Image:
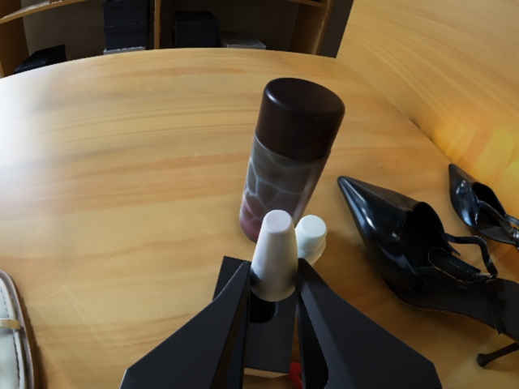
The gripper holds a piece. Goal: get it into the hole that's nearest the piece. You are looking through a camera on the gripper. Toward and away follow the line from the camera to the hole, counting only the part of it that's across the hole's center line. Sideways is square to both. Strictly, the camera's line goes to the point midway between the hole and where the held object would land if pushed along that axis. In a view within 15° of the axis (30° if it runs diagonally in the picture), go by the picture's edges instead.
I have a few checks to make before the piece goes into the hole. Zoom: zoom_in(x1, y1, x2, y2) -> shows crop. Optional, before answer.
zoom_in(180, 180, 360, 360)
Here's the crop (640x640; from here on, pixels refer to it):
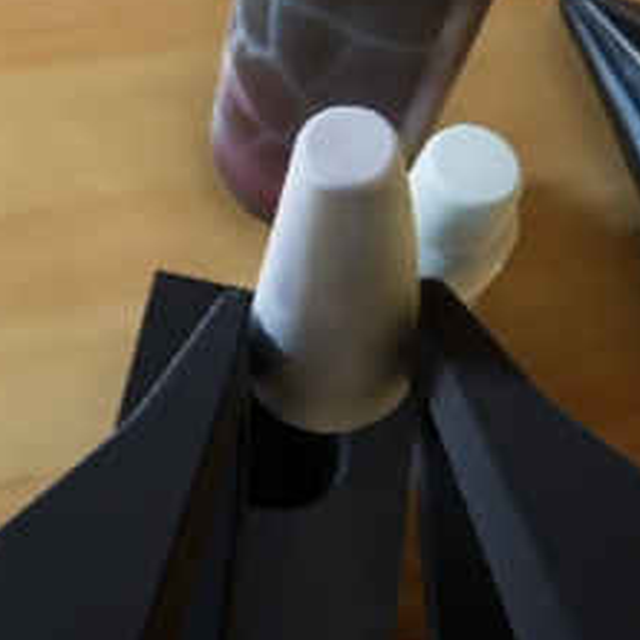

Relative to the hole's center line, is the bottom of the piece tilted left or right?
Right

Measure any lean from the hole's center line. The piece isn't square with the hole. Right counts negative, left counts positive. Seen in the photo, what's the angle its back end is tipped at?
7°

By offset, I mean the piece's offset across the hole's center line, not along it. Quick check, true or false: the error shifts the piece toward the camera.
False

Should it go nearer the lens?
Yes

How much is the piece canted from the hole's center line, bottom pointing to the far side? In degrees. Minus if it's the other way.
10

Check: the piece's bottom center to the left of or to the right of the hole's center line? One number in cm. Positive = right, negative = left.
0.18

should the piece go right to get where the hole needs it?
no
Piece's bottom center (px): [329, 357]
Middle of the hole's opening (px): [273, 440]
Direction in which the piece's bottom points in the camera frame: [0.01, 0.60, 0.80]
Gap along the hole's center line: 2.27 cm
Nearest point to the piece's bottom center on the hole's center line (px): [299, 386]
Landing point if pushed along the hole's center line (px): [299, 414]
